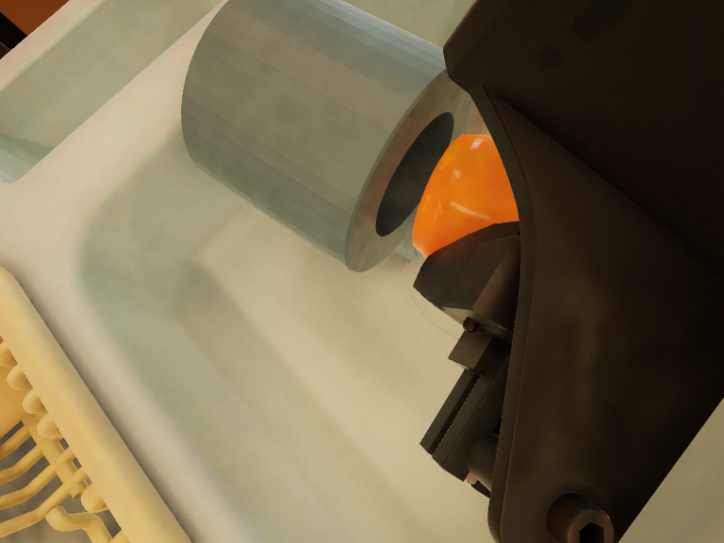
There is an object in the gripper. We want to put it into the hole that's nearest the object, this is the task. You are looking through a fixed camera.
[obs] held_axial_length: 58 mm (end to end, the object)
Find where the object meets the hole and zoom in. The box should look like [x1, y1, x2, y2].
[330, 60, 600, 330]
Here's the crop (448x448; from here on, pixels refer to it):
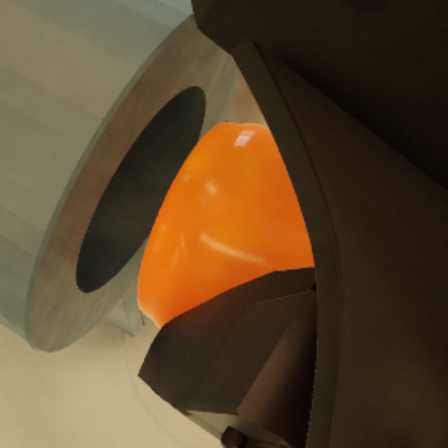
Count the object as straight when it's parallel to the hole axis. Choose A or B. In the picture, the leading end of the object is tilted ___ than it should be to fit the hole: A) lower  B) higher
A
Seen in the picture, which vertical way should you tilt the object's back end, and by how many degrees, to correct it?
Down, 7°
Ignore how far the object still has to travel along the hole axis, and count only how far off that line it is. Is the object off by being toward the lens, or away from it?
Toward the lens, 1.9 mm.
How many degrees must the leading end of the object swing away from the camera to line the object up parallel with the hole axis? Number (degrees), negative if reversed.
-2
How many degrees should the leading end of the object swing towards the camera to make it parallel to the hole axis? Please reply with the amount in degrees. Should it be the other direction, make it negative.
2
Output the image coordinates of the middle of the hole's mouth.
(142, 194)
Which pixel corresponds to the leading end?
(179, 218)
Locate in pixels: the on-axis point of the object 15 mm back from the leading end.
(273, 256)
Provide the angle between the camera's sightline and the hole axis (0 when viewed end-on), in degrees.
74°
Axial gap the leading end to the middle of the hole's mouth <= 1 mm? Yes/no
no
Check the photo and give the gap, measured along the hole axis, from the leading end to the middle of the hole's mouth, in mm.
7.3 mm
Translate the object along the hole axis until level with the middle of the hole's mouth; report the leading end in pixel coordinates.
(138, 194)
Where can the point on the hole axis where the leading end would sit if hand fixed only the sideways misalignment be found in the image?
(183, 217)
